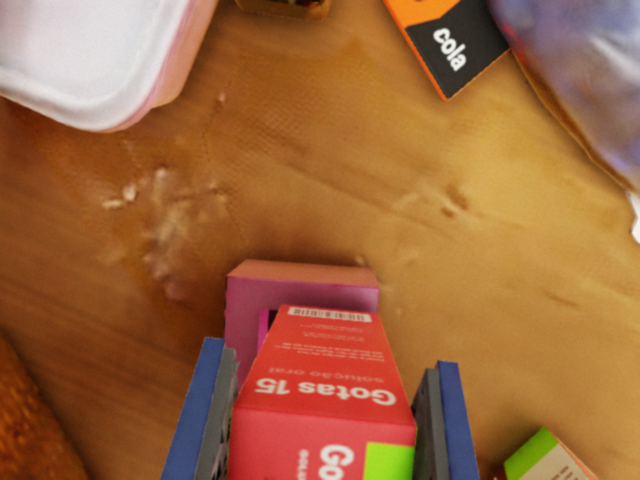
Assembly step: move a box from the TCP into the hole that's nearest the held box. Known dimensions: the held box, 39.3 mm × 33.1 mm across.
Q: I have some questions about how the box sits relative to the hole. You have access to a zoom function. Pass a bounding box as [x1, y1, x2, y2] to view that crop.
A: [180, 150, 510, 480]
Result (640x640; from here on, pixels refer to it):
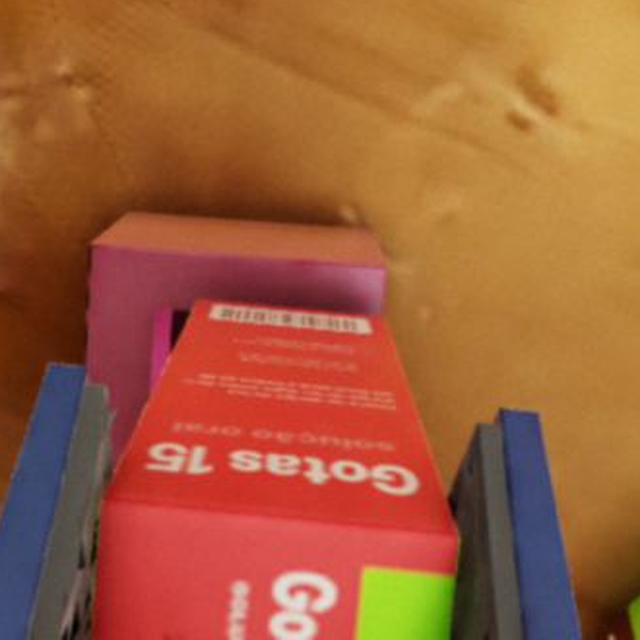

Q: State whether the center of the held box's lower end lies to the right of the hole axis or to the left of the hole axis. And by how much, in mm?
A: right, 7.1 mm

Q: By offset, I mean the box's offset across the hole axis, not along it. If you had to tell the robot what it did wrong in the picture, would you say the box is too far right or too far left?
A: I'd say it's too far right.

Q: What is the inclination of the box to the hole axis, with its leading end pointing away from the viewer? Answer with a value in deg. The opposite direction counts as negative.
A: 1

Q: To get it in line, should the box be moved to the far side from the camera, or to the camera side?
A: To the far side from the camera, 4.5 mm.

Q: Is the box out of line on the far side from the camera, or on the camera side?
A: On the camera side, 4.5 mm.

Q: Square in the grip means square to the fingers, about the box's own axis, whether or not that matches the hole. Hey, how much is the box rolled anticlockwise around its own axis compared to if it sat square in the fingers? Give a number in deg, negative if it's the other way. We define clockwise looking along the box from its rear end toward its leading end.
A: 1
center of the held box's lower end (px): x=280, y=416
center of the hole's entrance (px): x=240, y=421
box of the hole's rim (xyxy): [142, 307, 340, 533]
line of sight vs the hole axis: 20°
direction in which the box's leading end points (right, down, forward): [0.03, -0.09, 1.00]
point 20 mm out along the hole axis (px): x=232, y=462
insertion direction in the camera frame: [0.04, -0.11, 0.99]
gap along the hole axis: 7.4 mm
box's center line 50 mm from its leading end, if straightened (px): x=269, y=548
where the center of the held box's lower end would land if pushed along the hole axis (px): x=282, y=403
